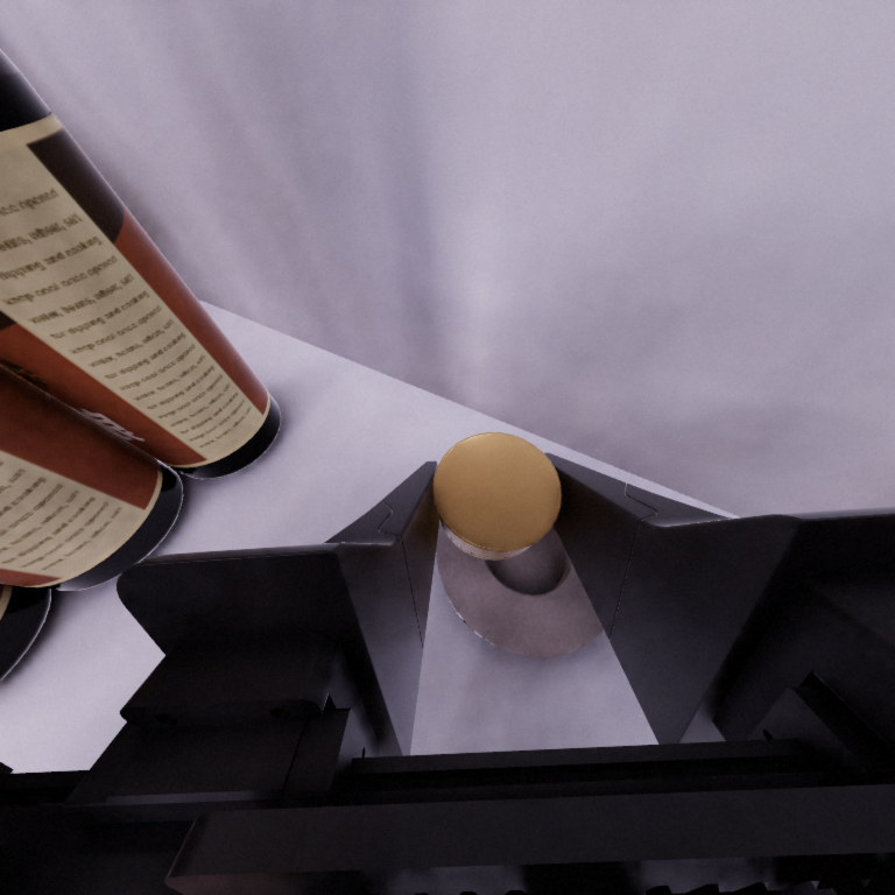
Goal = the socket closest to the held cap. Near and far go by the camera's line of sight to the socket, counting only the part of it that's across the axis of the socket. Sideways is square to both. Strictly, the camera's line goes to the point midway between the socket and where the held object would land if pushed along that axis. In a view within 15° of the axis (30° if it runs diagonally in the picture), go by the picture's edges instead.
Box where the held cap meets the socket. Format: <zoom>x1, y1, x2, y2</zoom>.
<zoom>300, 390, 550, 640</zoom>
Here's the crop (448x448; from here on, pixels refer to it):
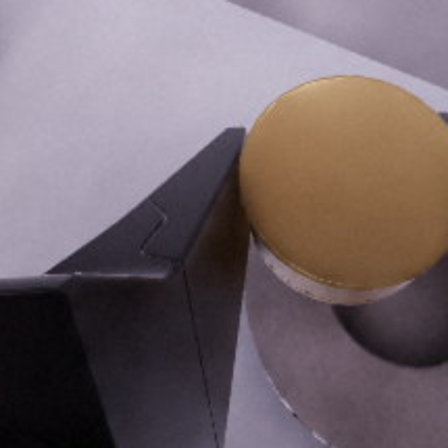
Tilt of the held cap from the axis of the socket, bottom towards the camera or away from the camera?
Away
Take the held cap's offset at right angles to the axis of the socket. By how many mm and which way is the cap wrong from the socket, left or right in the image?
19 mm left
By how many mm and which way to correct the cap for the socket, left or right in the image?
19 mm right
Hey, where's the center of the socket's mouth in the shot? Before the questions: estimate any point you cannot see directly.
[405, 278]
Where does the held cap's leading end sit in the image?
[340, 207]
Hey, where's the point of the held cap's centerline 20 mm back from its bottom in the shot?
[349, 176]
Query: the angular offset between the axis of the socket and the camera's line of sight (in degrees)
18°
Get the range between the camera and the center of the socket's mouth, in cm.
13.7 cm
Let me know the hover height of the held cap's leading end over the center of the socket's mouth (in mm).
30 mm
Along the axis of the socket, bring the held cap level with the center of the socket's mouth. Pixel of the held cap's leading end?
[330, 251]
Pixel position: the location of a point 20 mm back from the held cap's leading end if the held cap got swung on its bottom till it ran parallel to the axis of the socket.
[350, 165]
